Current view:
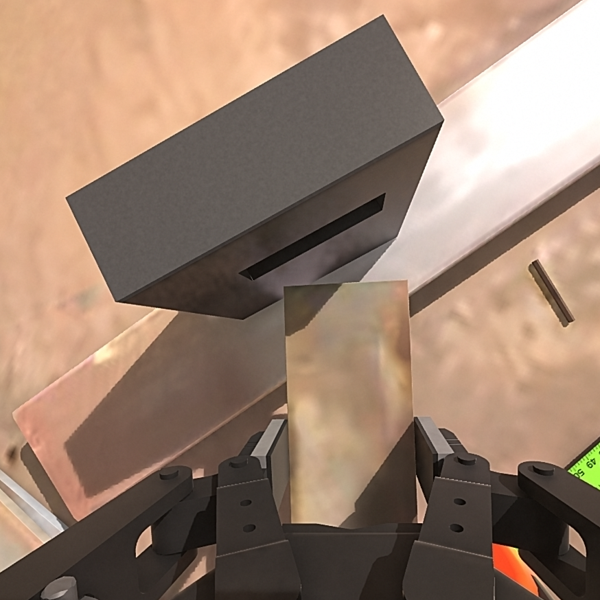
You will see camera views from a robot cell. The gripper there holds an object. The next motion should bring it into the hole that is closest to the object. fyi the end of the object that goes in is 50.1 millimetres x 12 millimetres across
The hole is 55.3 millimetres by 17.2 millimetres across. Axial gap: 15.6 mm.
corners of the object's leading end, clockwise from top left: (283, 286), (408, 279), (403, 283), (288, 289)
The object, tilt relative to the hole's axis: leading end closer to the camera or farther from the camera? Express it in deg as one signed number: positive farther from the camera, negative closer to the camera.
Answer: 0
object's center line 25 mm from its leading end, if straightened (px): (373, 337)
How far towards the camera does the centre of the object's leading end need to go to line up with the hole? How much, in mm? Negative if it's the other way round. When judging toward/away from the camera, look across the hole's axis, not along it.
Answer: +25
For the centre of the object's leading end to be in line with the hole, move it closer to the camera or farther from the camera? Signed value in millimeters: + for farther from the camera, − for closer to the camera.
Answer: -25
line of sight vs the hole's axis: 74 degrees
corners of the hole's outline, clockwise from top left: (237, 273), (386, 192), (382, 210), (252, 280)
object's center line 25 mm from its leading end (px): (348, 344)
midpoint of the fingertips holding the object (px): (351, 444)
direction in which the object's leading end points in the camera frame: [-0.05, -1.00, 0.03]
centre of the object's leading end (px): (345, 284)
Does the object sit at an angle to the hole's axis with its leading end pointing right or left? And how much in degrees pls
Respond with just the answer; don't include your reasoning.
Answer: 25 degrees right
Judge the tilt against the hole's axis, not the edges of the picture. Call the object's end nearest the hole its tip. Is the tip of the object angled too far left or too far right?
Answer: Too far right
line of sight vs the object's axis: 83 degrees
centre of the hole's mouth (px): (314, 239)
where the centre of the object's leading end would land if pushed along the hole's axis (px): (327, 251)
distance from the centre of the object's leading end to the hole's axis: 25 mm
